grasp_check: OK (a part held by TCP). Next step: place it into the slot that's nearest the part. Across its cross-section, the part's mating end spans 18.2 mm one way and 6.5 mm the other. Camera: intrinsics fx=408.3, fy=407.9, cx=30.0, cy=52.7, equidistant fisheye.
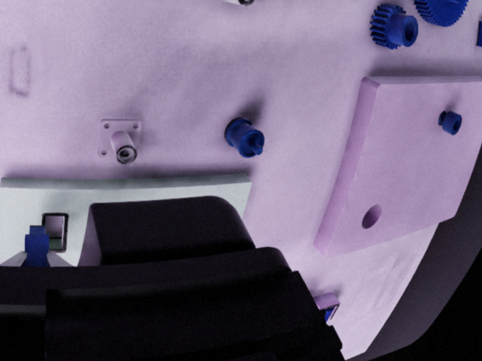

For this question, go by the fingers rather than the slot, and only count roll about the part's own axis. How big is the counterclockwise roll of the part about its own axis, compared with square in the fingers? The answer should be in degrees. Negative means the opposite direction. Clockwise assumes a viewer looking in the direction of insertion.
+0.6
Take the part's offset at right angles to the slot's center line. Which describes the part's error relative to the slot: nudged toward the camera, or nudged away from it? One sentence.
It's nudged toward the camera.
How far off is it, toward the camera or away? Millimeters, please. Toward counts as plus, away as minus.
+3 mm
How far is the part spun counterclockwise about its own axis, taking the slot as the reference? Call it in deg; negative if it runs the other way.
+2.3
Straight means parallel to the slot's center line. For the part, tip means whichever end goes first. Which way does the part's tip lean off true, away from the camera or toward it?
Away
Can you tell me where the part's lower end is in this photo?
(37, 242)
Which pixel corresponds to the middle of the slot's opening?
(54, 233)
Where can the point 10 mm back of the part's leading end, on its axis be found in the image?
(37, 256)
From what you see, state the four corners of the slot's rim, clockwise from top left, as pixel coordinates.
(45, 215), (65, 216), (62, 250), (43, 250)
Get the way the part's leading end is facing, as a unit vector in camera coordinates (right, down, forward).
[0.03, -0.16, 0.99]
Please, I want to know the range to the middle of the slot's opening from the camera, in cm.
18.9 cm
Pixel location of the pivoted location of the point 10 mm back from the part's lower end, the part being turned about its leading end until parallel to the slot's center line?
(37, 257)
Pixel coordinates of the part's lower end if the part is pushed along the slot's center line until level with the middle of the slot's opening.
(37, 229)
